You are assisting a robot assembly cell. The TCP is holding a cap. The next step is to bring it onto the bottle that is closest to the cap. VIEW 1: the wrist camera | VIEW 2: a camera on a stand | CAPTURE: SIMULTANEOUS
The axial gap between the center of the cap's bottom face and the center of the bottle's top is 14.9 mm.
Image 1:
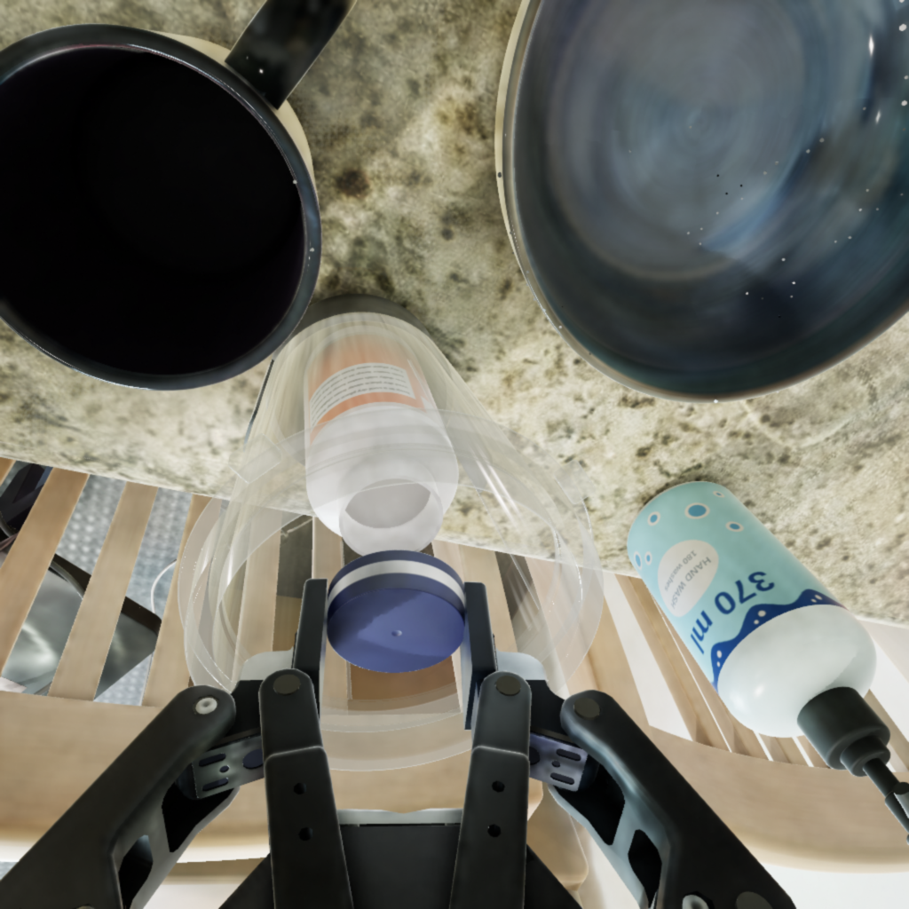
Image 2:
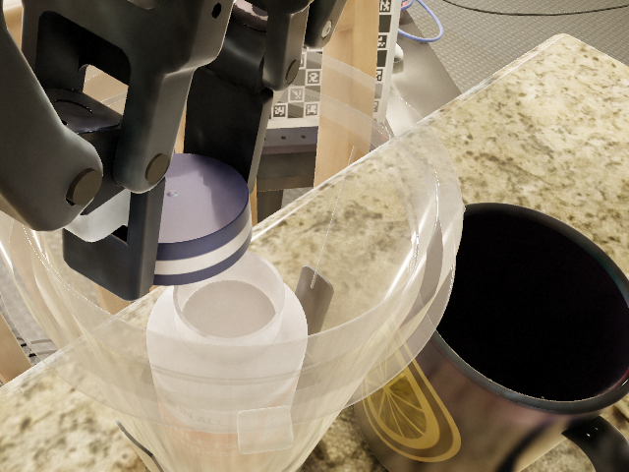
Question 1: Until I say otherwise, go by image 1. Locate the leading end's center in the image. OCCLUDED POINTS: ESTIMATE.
[397, 595]

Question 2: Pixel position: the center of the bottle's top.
[392, 519]

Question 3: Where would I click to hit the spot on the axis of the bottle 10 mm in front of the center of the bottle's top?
[396, 539]

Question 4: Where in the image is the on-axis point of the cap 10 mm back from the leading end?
[396, 623]

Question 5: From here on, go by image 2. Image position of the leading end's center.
[177, 233]

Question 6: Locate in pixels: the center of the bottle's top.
[230, 292]

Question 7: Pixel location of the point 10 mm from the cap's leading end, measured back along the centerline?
[173, 204]

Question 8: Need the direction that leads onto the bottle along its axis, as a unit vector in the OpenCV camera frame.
[-0.13, 0.63, 0.77]

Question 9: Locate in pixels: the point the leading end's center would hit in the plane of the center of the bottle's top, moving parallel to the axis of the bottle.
[180, 266]

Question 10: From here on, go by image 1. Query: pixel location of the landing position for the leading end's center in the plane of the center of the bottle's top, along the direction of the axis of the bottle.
[390, 563]

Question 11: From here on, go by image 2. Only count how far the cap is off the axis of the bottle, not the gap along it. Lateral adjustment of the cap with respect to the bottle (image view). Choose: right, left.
Right

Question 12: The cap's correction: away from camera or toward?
Toward the camera.

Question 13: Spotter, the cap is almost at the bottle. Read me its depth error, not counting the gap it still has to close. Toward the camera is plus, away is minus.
-10 mm

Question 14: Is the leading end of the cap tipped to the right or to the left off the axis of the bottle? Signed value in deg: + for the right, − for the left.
2

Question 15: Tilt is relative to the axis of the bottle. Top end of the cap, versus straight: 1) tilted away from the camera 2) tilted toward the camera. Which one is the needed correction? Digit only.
2

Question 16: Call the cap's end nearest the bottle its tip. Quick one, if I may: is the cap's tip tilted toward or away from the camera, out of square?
Toward

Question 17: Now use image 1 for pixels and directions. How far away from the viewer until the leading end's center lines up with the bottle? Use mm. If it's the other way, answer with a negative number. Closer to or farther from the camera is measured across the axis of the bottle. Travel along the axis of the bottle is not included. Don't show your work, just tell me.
-17
